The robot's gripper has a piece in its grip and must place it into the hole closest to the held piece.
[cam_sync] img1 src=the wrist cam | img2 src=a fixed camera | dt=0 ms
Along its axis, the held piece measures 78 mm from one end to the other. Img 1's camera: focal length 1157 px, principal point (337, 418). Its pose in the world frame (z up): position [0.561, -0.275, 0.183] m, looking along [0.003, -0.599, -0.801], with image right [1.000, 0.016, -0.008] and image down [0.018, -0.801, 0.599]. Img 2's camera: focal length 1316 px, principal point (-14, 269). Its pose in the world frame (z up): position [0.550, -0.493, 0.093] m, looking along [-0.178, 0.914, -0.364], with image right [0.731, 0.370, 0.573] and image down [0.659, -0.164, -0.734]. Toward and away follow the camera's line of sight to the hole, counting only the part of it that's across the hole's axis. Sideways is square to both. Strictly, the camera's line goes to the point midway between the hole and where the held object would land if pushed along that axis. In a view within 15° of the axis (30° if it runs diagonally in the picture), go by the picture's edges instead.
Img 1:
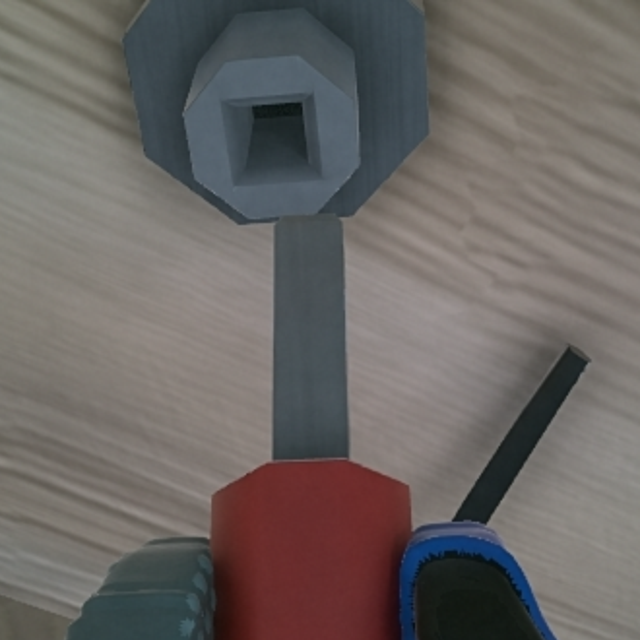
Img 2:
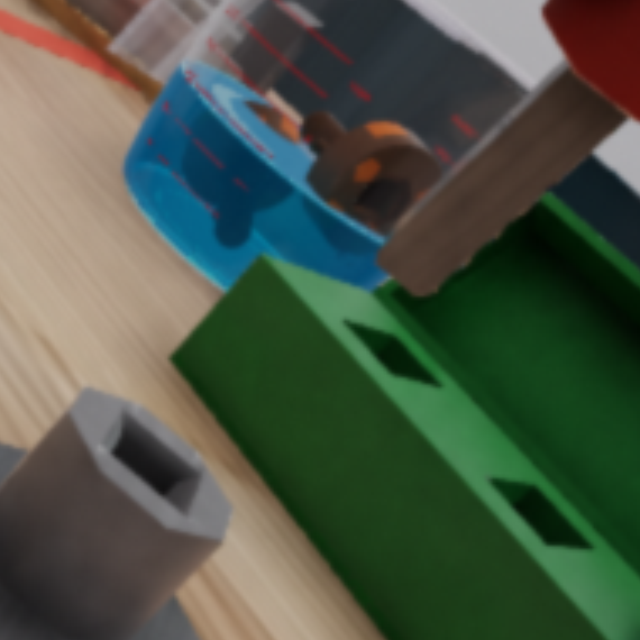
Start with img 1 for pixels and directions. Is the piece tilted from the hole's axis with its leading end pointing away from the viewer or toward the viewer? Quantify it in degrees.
23° toward
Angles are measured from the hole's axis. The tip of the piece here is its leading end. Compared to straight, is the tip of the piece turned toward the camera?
Yes
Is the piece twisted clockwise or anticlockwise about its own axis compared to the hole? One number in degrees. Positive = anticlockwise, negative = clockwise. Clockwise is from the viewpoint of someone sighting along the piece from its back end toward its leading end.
-2
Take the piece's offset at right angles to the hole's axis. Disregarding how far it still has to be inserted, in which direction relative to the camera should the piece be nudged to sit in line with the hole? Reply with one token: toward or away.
away
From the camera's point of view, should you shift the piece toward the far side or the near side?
The far side
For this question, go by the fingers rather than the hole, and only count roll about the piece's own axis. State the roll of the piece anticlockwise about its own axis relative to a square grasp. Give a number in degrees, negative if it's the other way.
-2
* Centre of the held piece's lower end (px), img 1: (310, 229)
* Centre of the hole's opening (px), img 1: (272, 140)
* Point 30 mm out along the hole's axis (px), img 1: (259, 241)
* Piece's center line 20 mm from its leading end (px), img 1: (311, 379)
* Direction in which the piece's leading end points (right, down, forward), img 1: [-0.02, -0.87, 0.50]
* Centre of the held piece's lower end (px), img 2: (401, 269)
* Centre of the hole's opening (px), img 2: (153, 460)
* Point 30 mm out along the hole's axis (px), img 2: (315, 281)
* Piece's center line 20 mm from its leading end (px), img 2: (521, 156)
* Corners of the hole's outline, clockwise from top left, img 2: (124, 412), (198, 474), (183, 512), (104, 446)
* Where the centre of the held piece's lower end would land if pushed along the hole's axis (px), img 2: (201, 482)
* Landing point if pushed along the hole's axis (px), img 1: (317, 106)
